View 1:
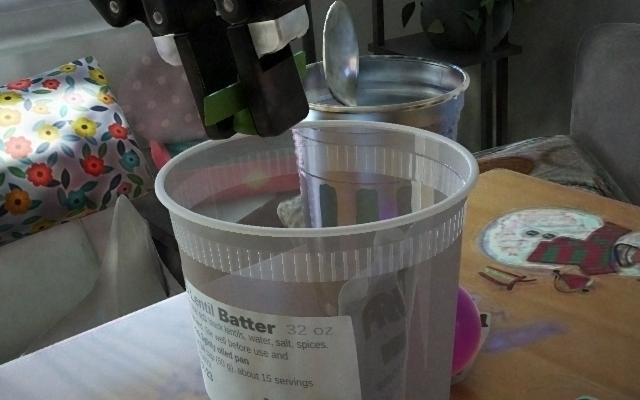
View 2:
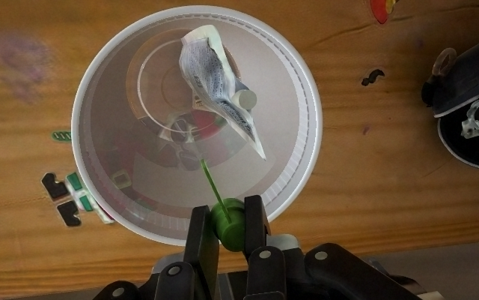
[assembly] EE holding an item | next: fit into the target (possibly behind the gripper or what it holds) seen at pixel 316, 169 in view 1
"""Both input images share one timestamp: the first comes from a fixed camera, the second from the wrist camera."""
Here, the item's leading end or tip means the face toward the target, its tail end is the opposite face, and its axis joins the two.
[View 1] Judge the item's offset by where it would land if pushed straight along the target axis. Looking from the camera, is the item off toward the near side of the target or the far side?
Near side
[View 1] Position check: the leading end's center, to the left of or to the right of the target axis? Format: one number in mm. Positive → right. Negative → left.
-18
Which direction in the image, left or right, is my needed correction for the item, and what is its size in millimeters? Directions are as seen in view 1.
Right, 18 mm
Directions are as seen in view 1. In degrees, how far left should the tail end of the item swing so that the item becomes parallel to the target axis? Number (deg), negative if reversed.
0.6
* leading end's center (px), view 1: x=260, y=127
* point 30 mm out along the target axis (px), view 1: x=311, y=89
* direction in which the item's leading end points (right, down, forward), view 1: [0.04, 0.94, 0.34]
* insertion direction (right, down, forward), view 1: [0.05, 0.93, 0.36]
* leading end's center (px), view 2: x=229, y=216
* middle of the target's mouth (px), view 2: x=203, y=136
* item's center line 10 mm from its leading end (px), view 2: x=233, y=226
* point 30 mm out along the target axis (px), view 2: x=210, y=156
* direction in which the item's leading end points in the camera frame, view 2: [-0.16, -0.27, 0.95]
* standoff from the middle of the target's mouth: 25 mm
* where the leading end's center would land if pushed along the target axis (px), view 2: x=222, y=194
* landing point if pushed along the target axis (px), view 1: x=265, y=197
